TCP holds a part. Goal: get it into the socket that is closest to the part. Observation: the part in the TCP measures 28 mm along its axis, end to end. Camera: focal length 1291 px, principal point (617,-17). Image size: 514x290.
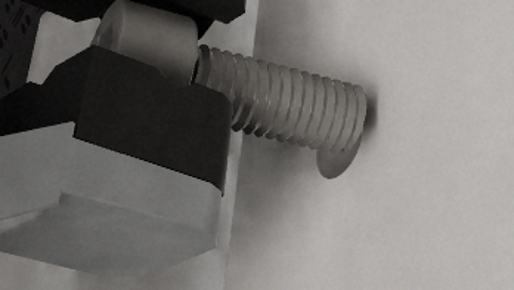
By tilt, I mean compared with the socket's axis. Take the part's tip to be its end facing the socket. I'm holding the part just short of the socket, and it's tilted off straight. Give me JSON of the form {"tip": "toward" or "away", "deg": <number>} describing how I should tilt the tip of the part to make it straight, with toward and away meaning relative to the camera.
{"tip": "away", "deg": 9.0}
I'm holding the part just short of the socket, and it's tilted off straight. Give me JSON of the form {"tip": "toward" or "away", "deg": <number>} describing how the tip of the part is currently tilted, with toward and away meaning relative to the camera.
{"tip": "toward", "deg": 9.0}
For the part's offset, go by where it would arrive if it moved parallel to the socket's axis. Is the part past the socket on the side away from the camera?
No
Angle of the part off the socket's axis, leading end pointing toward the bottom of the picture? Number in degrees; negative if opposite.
-4.7
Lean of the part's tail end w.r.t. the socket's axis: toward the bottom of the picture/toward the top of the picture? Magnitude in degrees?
4.7° down
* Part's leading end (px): (349,120)
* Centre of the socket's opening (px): (338,140)
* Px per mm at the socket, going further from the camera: 4.4
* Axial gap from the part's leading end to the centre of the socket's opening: 2 mm
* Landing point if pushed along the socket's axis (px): (365,125)
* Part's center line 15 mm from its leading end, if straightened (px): (234,80)
